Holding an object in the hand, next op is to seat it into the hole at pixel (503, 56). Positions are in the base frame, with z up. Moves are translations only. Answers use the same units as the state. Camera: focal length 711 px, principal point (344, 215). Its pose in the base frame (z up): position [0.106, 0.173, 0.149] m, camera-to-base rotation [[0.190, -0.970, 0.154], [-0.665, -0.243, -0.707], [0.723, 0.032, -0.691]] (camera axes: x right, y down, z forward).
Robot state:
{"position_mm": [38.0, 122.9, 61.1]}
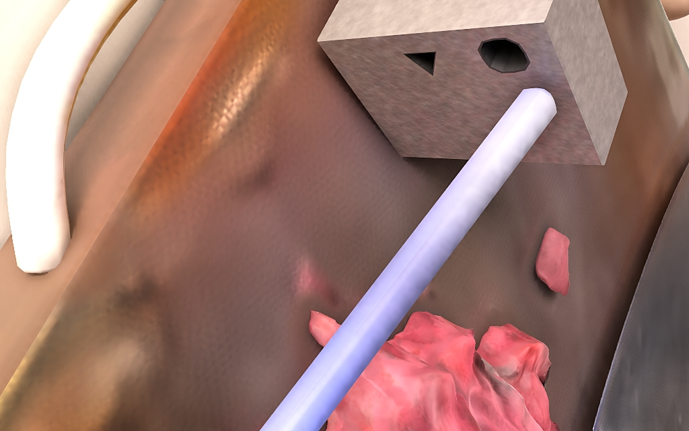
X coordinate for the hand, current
38.0
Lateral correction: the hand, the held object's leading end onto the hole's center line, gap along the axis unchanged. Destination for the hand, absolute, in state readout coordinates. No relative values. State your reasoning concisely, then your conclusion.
Now at [38.0, 122.9, 61.1]
Move by [3.0, 8.6, -4.7]
x: 38.0 + 3.0 = 41.0
y: 122.9 + 8.6 = 131.5
z: 61.1 - 4.7 = 56.4
Answer: [41.0, 131.5, 56.4]
